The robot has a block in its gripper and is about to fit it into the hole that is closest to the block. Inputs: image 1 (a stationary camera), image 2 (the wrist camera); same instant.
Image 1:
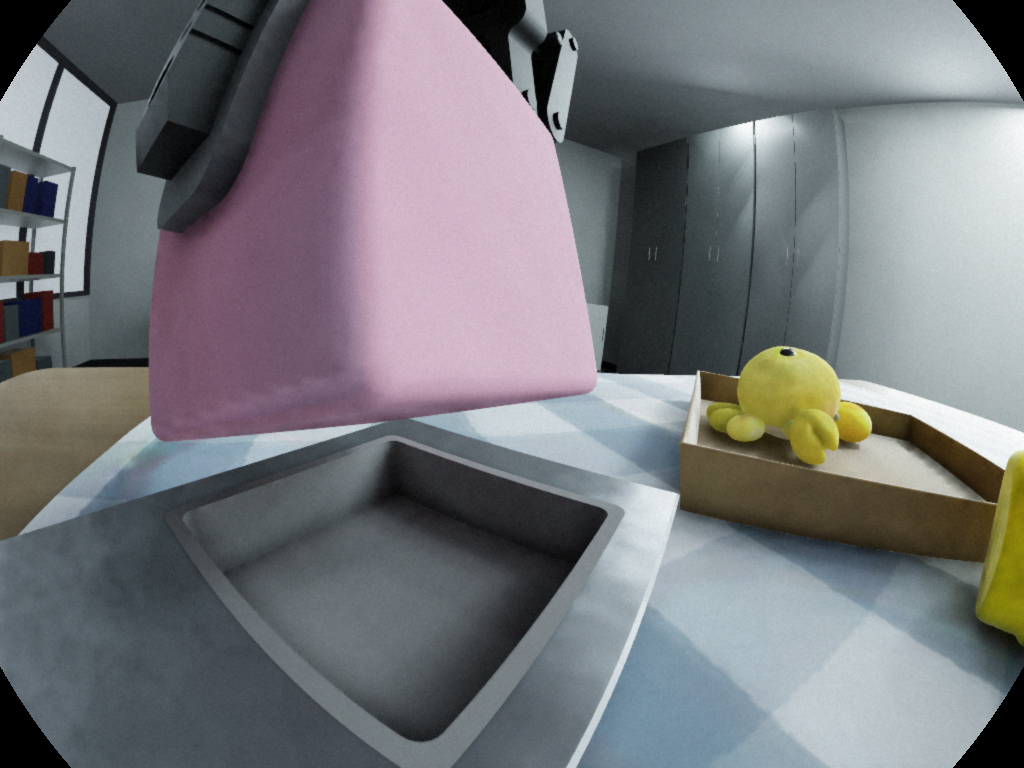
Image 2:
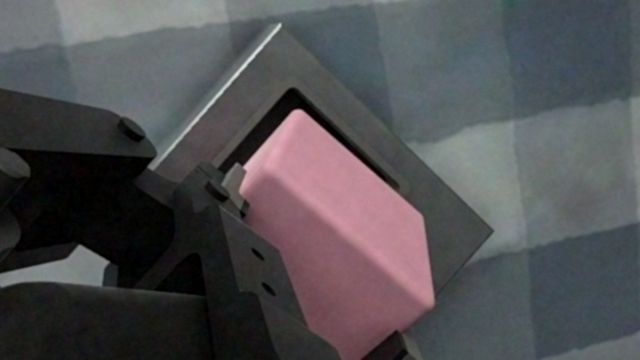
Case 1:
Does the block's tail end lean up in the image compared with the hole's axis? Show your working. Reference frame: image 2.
Leading end at (307,219)
30 mm back along its center line: (293,267)
If it were straight, that would be at (333,251)
The difference has a component of 16.2 px down in the image
At about 3.8 px/mm, that's 16.2 / 3.8 = 4.3 mm
Its tail end leans asin(4.3 / 30) = 8° that way, so its leading end points up in the image
=> No

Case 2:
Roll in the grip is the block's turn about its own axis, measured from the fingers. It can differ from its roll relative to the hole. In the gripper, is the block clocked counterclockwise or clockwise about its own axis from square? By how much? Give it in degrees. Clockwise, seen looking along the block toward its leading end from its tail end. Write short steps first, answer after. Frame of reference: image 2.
Across its leading end, its midline runs from (244,166) to (368,270)
Square in the fingers, that would run from (245,165) to (367,271)
So it's rolled about 1° counterclockwise
=> Counterclockwise, 1°

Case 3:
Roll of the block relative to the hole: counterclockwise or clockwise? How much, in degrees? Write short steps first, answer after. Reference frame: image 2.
Across its leading end, its midline runs from (244,166) to (368,270)
Matched to the hole, that would run from (246,163) to (366,272)
So it's rolled about 3° counterclockwise
=> Counterclockwise, 3°

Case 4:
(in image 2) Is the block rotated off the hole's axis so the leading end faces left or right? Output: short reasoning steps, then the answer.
Leading end at (307,219)
30 mm back along its center line: (293,267)
If it were straight, that would be at (333,251)
The difference has a component of 38.2 px left
At about 3.91 px/mm, that's 38.2 / 3.91 = 9.8 mm
Its tail end leans asin(9.8 / 30) = 19° that way, so its leading end points right
=> Right

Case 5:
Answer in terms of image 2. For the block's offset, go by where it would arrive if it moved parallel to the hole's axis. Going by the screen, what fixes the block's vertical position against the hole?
Bring it higher

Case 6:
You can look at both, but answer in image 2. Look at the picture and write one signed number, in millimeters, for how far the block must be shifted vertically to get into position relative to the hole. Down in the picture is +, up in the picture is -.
-2.7 mm
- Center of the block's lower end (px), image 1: (375,420)
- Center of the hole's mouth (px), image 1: (396,525)
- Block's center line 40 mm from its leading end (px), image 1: (363,162)
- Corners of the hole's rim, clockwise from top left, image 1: (178,514), (392,439), (611,510), (425,752)
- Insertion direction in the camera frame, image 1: [-0.09, 0.97, 0.22]
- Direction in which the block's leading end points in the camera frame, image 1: [0.13, 0.99, -0.07]
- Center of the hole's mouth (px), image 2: (296,197)
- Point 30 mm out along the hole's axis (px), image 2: (318,222)
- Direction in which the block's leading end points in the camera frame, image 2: [0.10, -0.35, 0.93]
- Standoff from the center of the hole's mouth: 16.6 mm
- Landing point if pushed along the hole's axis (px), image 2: (296,205)
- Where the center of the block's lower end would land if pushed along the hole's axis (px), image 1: (378,525)
